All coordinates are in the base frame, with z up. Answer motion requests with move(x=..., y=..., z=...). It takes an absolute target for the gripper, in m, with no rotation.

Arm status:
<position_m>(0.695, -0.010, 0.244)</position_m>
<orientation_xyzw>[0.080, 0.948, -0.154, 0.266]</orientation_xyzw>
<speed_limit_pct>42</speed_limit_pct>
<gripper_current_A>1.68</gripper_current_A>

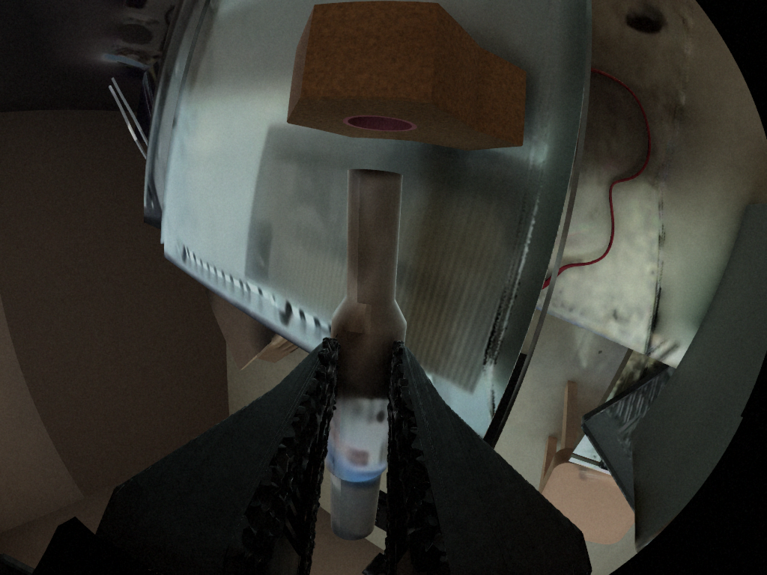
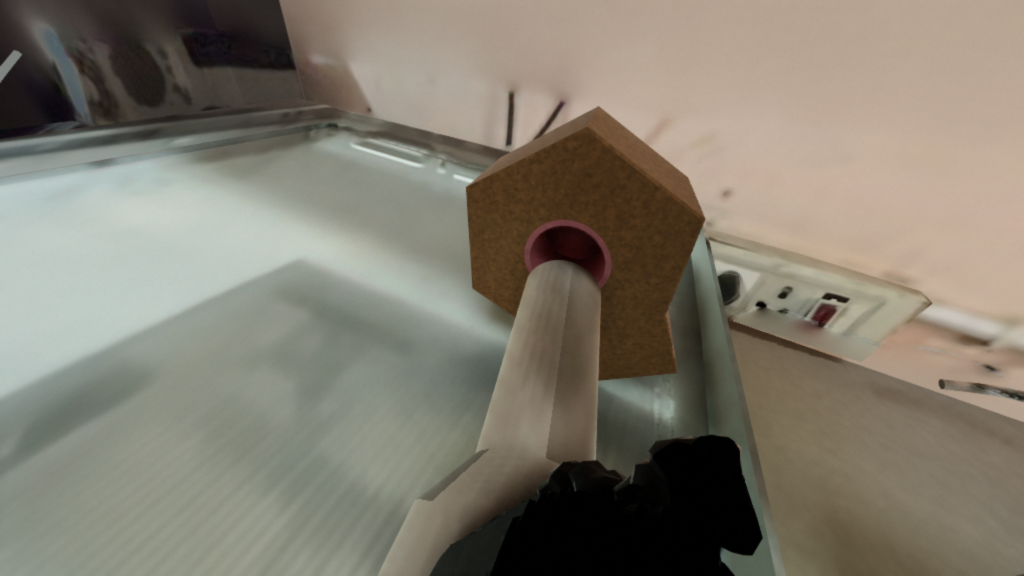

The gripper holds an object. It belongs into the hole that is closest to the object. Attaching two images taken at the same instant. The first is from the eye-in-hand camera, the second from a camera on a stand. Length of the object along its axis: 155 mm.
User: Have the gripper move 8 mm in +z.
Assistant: move(x=0.695, y=-0.010, z=0.252)
